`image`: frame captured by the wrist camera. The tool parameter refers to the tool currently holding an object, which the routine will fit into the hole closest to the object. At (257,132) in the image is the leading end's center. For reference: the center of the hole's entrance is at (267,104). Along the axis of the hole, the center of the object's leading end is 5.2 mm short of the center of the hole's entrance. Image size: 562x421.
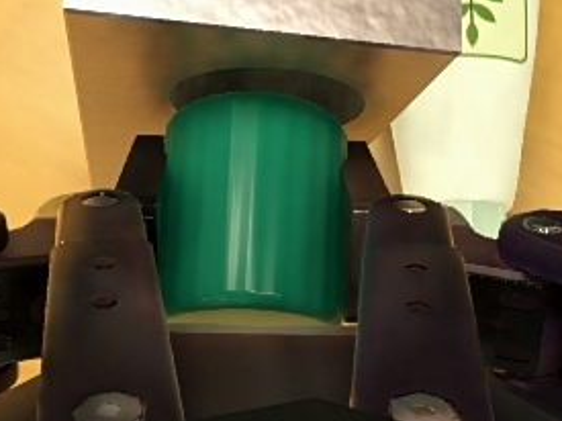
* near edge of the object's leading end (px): (258,87)
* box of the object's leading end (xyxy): [166, 87, 346, 168]
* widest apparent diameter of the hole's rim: 196 px
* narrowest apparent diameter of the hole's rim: 67 px
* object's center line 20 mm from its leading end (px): (252,230)
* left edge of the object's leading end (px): (166,128)
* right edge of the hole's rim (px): (364,109)
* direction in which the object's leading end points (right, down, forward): [0.03, -0.92, 0.38]
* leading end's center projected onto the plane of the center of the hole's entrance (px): (258,106)
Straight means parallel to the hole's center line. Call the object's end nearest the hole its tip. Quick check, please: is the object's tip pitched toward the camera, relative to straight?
No
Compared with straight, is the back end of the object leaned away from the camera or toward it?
Toward the camera
